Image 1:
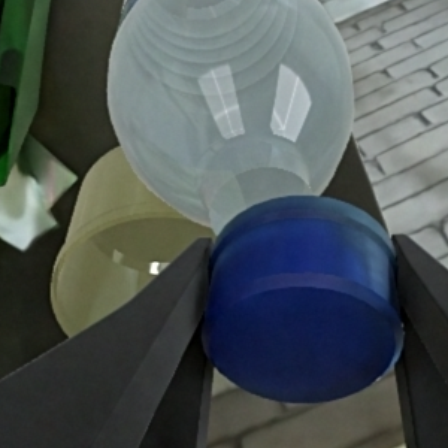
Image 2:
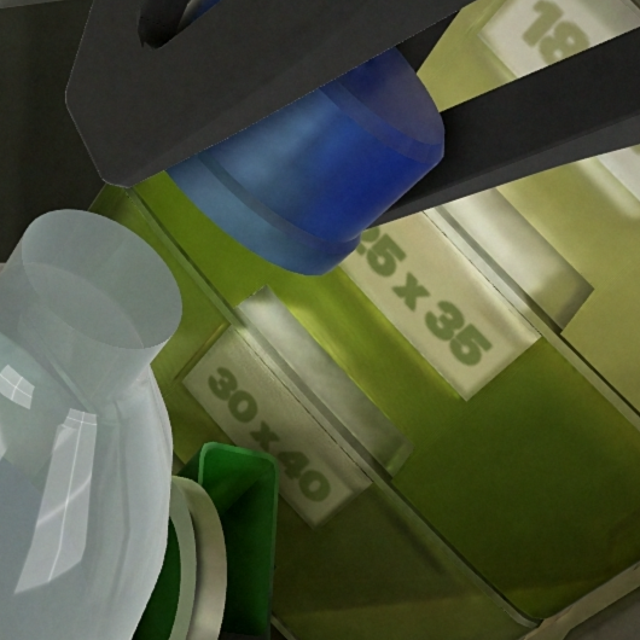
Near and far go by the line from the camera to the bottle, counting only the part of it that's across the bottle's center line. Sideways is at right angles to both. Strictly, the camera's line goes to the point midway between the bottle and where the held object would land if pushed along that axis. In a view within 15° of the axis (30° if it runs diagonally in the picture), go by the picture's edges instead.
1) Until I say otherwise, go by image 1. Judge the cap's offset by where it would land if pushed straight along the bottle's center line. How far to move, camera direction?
9 mm away from the camera.
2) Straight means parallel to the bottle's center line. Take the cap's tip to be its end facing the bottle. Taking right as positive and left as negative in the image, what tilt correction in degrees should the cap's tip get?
-13°
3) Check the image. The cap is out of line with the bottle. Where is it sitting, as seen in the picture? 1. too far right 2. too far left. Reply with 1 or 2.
1
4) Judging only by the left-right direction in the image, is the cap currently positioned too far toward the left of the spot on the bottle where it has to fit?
No
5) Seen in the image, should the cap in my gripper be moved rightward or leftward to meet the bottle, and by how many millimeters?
Leftward, 5 mm
